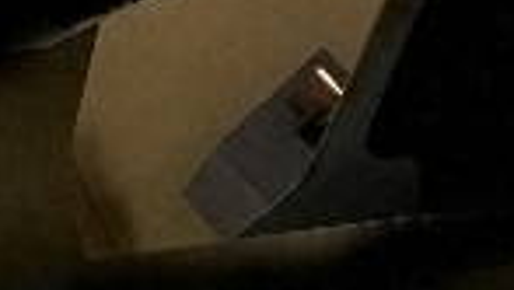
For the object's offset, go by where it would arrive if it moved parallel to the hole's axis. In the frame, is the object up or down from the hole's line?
It's up from the line in the frame.
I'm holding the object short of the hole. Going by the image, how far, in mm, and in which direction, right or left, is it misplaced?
5 mm, left
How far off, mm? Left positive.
5 mm
